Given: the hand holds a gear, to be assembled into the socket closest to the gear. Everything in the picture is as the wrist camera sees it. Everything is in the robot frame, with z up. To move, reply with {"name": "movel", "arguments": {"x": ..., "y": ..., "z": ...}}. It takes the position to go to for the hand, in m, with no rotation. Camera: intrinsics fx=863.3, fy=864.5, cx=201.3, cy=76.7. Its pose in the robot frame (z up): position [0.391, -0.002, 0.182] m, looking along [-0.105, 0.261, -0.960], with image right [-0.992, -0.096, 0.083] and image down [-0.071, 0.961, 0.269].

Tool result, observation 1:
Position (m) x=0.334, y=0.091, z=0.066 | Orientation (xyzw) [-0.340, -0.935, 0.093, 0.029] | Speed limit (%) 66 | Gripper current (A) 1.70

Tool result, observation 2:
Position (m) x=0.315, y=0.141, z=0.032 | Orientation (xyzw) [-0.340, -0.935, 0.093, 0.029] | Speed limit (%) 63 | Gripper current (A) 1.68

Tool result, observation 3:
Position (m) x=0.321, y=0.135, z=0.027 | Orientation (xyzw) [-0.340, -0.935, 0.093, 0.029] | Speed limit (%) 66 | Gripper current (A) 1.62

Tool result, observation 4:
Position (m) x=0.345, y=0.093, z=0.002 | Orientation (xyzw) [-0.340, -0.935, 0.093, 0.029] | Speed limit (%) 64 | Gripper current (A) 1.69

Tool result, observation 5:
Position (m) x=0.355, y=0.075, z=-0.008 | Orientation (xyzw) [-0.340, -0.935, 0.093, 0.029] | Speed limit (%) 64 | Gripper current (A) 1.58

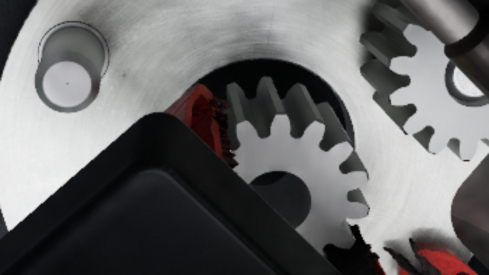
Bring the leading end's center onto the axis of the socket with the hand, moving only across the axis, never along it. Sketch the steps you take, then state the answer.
Now at x=0.355, y=0.075, z=-0.008
Move by x=-0.001, y=0.003, z=0.000
x: 0.355 - 0.001 = 0.354
y: 0.075 + 0.003 = 0.078
z: -0.008 + 0.000 = -0.008
So: {"name": "movel", "arguments": {"x": 0.354, "y": 0.078, "z": -0.008}}
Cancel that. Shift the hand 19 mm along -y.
{"name": "movel", "arguments": {"x": 0.355, "y": 0.056, "z": -0.008}}
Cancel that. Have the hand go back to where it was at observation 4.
{"name": "movel", "arguments": {"x": 0.345, "y": 0.093, "z": 0.002}}
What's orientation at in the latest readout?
[-0.340, -0.935, 0.093, 0.029]
